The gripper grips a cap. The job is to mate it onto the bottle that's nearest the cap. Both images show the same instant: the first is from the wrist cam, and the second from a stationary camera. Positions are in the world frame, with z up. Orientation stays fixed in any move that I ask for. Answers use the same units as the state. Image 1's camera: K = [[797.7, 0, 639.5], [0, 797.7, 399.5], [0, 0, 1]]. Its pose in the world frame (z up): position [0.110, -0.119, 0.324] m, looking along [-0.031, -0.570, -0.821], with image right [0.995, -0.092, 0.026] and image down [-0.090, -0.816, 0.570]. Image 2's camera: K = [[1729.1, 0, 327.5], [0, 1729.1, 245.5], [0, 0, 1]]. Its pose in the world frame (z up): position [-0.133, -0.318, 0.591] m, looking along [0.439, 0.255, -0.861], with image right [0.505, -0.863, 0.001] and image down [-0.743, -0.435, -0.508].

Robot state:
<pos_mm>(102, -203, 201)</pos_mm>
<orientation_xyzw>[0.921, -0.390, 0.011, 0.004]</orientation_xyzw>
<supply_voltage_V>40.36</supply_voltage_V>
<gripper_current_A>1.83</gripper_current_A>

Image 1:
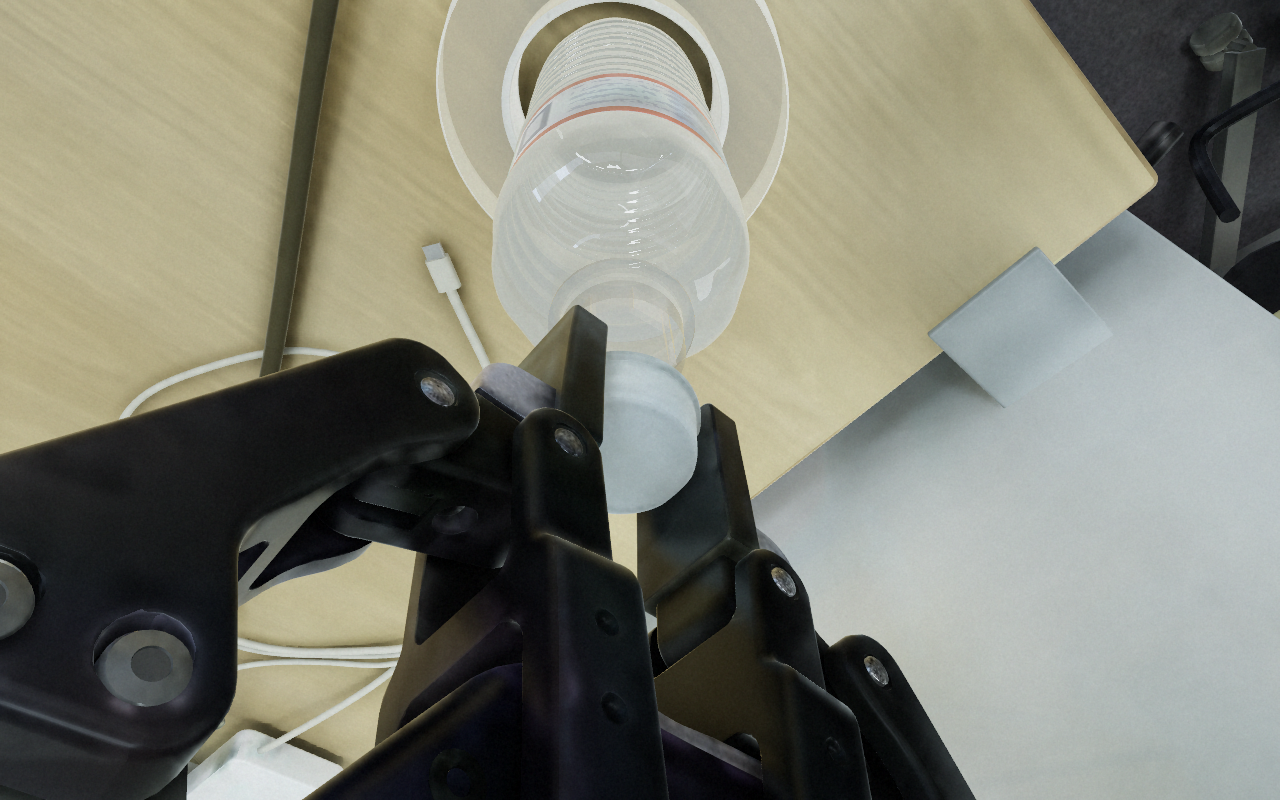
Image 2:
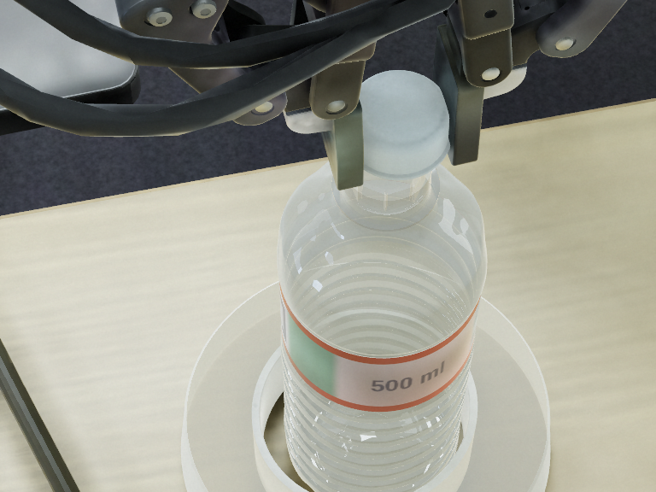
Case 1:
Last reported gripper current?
1.83 A
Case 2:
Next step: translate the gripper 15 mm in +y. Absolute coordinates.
(102, -188, 201)
